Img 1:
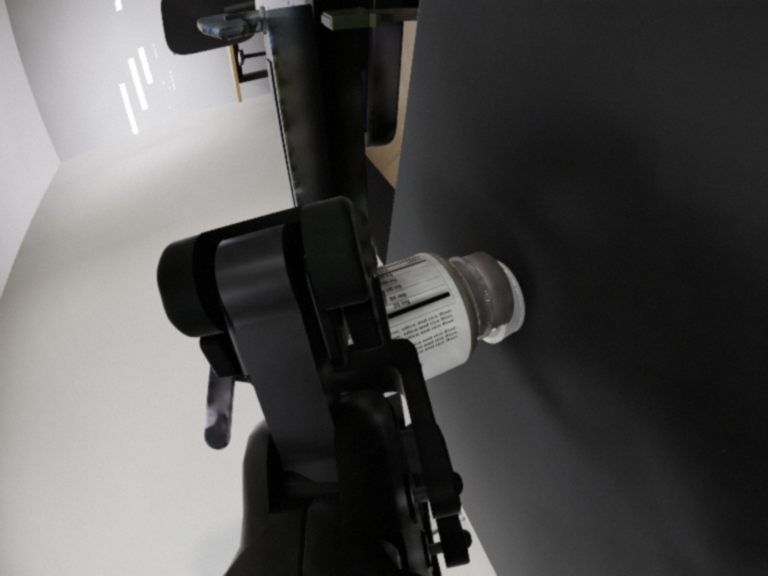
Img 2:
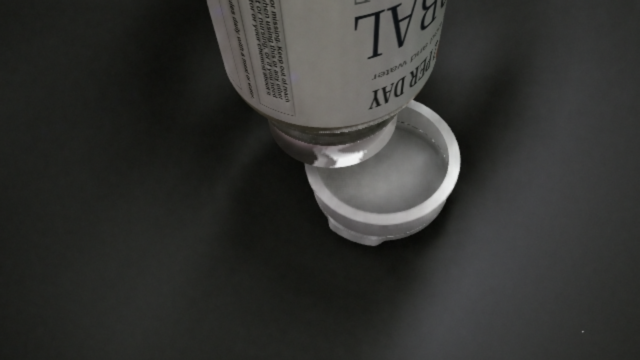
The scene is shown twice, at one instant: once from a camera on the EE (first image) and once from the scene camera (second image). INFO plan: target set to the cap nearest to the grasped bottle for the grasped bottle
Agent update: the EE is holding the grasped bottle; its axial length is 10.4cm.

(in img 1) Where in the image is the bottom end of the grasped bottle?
(489,289)
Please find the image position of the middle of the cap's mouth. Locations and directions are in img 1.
(480,304)
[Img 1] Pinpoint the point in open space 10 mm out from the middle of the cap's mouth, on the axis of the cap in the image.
(463,310)
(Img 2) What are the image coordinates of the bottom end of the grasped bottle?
(332,113)
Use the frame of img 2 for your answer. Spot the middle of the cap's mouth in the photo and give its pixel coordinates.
(381,154)
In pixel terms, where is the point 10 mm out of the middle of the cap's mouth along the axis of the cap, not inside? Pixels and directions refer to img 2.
(382,132)
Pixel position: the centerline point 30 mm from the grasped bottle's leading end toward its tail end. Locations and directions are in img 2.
(328,31)
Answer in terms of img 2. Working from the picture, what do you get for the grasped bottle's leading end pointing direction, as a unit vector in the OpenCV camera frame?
[0.05, 0.52, 0.85]
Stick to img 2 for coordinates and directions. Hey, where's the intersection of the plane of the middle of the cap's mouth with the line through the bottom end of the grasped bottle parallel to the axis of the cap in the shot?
(332,119)
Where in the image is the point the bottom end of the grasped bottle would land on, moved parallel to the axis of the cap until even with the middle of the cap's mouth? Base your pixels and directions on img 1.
(493,287)
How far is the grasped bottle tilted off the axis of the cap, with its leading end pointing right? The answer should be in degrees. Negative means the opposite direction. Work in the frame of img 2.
-0.8
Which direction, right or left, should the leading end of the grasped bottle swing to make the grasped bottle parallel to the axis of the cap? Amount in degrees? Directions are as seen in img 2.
Right, 0.8°
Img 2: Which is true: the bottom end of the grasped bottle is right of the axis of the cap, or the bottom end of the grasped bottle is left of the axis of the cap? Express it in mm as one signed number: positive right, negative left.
-13
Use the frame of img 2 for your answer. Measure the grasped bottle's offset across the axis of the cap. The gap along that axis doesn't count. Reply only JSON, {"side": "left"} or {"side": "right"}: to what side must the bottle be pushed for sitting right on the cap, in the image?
{"side": "right"}
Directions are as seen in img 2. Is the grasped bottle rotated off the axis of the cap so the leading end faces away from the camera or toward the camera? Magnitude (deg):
Toward, 0.8°
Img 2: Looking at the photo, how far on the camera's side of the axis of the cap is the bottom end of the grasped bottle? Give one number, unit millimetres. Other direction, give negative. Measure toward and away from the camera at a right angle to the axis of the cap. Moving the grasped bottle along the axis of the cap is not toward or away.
-12
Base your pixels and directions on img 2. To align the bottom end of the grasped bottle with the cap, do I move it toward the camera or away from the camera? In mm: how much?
Toward, 12 mm
